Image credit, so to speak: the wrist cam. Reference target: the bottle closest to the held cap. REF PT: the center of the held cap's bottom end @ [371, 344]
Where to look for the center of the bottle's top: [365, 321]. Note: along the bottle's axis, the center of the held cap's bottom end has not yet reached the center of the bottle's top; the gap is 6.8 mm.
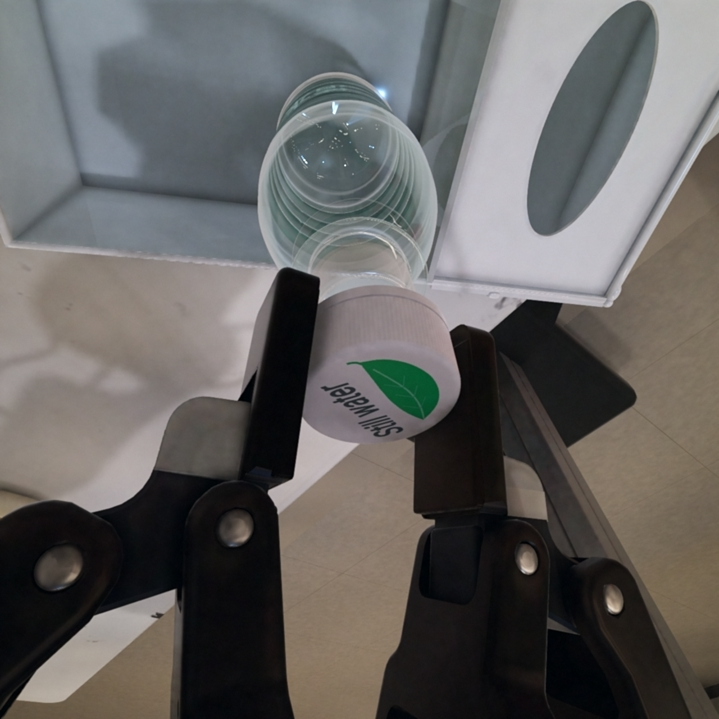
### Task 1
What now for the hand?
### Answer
Swing the held cap's tail end 9 degrees closer to the camera, pivoting on its leading end. Shift the held cap 1 mm left and 2 mm closer to the camera. Then push it straight on.
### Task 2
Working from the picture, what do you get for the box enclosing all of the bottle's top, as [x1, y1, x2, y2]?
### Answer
[308, 270, 421, 365]
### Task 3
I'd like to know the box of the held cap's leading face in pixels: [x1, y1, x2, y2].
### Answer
[294, 283, 447, 391]
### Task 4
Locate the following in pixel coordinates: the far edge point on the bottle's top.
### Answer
[372, 364]
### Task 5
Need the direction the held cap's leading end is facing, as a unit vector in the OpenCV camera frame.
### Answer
[-0.08, -0.74, 0.67]
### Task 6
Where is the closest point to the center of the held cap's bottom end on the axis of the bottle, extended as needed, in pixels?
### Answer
[367, 338]
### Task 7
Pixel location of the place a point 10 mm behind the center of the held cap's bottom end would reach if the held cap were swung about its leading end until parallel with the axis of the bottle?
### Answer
[376, 375]
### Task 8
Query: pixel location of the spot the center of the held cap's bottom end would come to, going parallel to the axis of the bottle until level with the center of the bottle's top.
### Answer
[368, 326]
